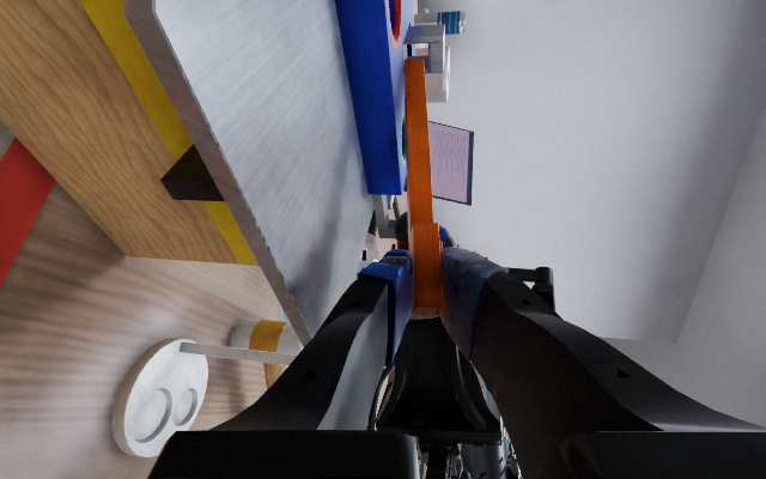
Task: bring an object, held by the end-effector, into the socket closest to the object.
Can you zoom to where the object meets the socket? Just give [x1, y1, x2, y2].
[350, 20, 470, 140]
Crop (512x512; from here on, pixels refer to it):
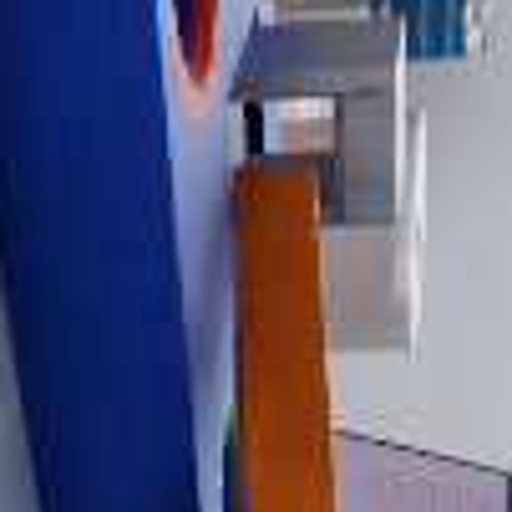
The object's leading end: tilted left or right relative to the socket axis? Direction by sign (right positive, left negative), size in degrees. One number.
-14
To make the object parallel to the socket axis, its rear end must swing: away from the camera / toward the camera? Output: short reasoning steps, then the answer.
Leading end at (271, 181)
30 mm back along its center line: (280, 446)
If it were straight, that would be at (232, 323)
The difference has a component of 122.3 px away from the camera
At about 10.5 px/mm, that's 122.3 / 10.5 = 11.6 mm
Its rear end leans asin(11.6 / 30) = 23° that way, so its leading end points toward the camera
So: toward
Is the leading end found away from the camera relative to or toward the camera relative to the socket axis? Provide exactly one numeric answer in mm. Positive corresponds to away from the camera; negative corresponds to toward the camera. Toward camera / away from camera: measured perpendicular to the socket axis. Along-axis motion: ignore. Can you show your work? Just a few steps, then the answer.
Leading end at (271, 181), socket at (280, 152)
Gap along the axis ≈ 11.8 mm
Pushed straight in, it lands at (284, 135)
Its miss has a component of 17.6 px toward the camera
Scale that way ≈ 10.12 px/mm
Offset = 17.6 / 10.12 = 1.7 mm
So: -1.7
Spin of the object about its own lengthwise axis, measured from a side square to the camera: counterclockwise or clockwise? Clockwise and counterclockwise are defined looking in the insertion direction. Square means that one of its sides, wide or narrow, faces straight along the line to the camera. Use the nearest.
clockwise
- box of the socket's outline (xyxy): [223, 98, 335, 203]
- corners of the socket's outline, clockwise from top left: (223, 104), (334, 98), (335, 199), (229, 203)
